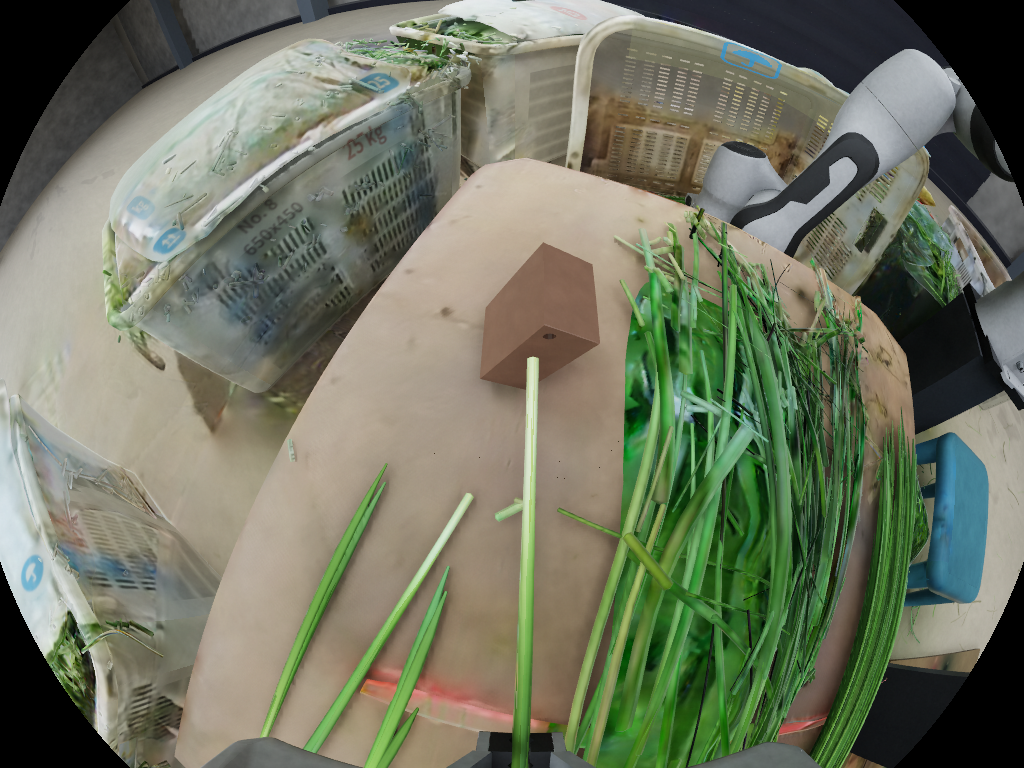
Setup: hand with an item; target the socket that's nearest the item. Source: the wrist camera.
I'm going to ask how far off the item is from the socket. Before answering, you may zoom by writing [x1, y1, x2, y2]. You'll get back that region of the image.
[480, 310, 620, 450]
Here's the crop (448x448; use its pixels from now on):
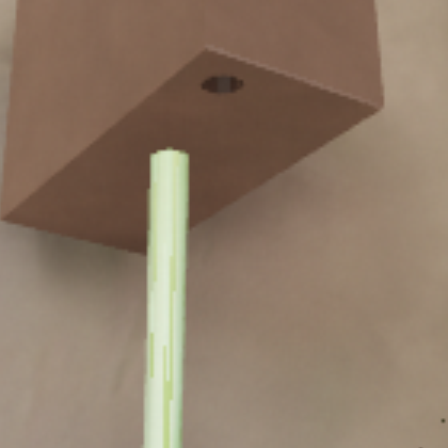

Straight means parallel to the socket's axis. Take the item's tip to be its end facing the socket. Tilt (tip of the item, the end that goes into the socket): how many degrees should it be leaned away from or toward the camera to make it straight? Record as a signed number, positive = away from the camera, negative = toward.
7.3°

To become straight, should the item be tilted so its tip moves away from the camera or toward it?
It should be tilted so its tip moves away from the camera.
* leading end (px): (169, 149)
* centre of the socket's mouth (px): (222, 84)
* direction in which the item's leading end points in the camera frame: [0.03, -0.96, 0.27]
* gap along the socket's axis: 10.0 mm
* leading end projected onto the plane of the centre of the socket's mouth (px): (170, 82)
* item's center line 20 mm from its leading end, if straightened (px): (167, 293)
